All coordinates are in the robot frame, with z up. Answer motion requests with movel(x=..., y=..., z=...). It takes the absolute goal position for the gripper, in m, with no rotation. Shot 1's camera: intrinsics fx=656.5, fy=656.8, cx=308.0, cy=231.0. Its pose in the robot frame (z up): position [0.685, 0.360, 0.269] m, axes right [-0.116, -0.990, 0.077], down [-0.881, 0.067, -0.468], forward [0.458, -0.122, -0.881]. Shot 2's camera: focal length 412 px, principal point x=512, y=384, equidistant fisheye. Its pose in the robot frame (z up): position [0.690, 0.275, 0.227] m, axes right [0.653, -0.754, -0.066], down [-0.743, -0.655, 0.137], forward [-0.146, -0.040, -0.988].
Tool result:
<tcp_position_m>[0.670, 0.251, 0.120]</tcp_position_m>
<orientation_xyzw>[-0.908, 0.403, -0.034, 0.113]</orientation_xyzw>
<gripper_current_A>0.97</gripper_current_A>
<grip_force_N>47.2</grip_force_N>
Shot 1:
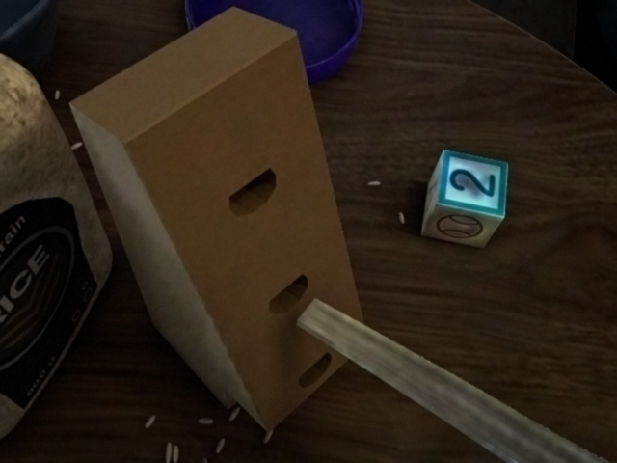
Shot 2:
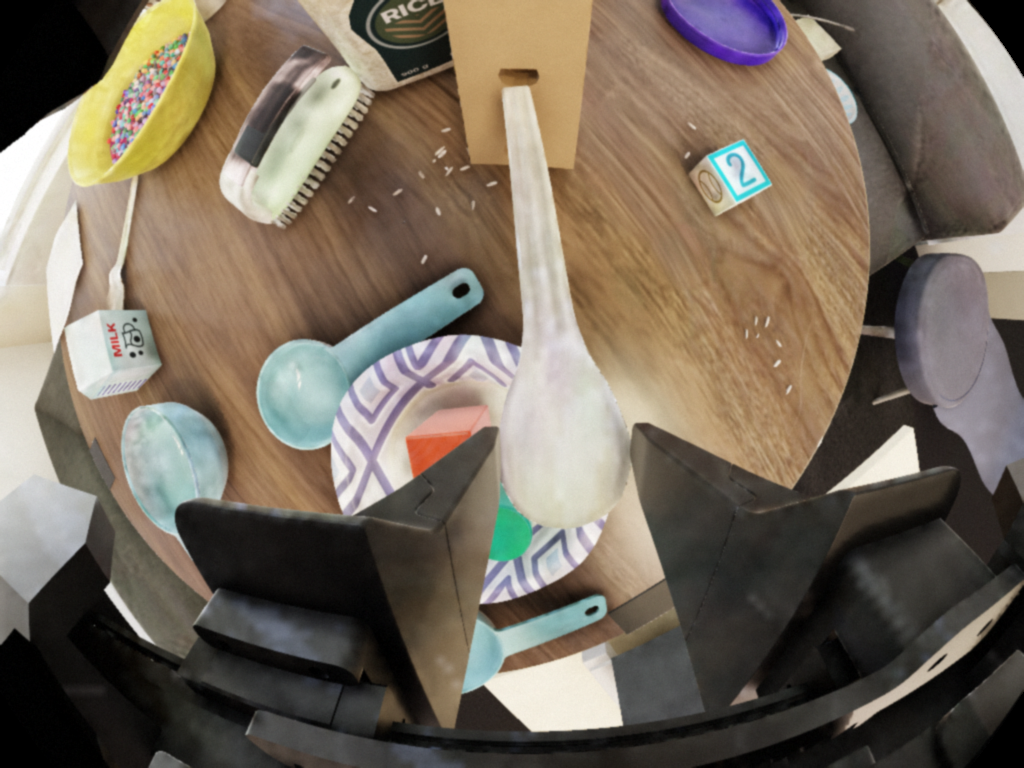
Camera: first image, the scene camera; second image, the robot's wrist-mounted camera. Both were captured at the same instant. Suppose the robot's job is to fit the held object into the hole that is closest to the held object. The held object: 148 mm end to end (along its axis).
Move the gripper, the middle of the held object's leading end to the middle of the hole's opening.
movel(x=0.676, y=0.255, z=0.117)

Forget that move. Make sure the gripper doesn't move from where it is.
movel(x=0.670, y=0.251, z=0.120)
